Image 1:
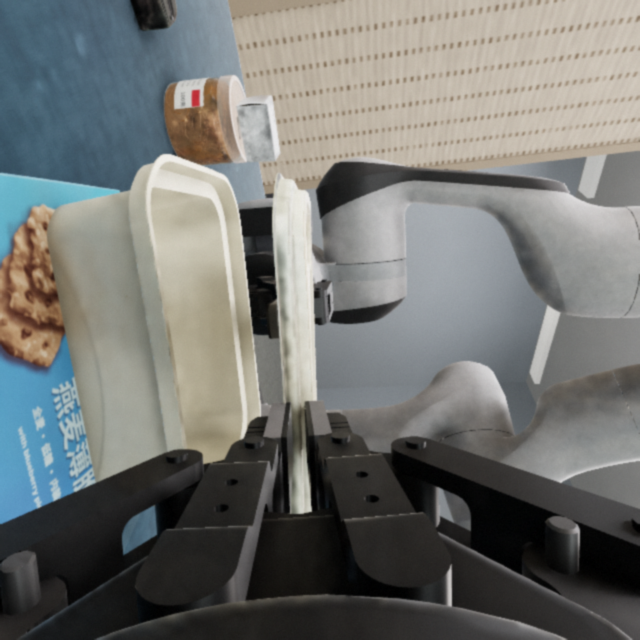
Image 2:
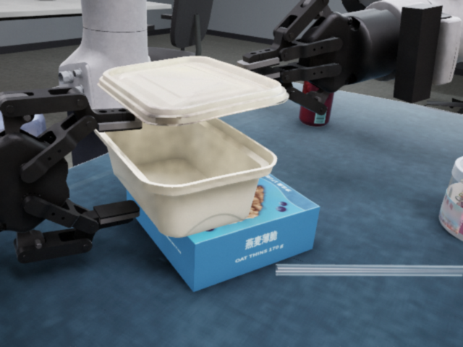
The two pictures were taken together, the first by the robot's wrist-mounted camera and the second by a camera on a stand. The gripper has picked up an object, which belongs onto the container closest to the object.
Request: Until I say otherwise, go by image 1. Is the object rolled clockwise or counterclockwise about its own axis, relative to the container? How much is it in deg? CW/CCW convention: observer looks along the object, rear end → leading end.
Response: clockwise, 2 degrees
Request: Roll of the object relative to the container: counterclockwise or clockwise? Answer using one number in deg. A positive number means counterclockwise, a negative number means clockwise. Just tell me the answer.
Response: -2
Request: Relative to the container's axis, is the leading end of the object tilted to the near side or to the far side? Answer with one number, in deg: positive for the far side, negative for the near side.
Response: -6
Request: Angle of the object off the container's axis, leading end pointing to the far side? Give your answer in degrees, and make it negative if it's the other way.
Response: -6
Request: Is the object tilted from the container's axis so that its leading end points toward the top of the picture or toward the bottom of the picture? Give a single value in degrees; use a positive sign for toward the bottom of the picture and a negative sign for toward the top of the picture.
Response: -1
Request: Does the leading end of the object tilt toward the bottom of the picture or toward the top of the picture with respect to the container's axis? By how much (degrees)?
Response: up, 1 degree
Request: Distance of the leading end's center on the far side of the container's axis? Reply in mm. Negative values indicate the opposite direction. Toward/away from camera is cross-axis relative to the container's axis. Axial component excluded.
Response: -10.6
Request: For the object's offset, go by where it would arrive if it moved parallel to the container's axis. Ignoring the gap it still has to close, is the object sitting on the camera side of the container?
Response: Yes
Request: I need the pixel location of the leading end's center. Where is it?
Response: (291, 377)
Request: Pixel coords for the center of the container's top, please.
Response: (222, 339)
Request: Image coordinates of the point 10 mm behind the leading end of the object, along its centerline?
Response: (311, 376)
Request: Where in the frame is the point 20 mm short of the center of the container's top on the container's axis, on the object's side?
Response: (259, 338)
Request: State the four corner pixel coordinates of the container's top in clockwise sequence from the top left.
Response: (137, 140), (236, 178), (264, 438), (202, 573)
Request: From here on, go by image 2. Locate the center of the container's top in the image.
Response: (177, 136)
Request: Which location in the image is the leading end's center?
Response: (186, 89)
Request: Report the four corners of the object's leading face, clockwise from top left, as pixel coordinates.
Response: (90, 81), (203, 62), (305, 99), (156, 133)
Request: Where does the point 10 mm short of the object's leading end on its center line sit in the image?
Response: (185, 78)
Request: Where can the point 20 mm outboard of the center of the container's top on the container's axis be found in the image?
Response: (178, 116)
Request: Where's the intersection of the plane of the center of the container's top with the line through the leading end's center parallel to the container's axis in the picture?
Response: (185, 128)
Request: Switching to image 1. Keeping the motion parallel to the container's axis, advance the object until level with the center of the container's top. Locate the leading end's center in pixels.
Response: (216, 380)
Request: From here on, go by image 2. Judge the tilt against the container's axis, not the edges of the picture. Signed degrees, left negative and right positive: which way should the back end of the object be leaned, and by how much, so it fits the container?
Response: +6°
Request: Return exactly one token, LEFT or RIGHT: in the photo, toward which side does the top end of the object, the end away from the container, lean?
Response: LEFT
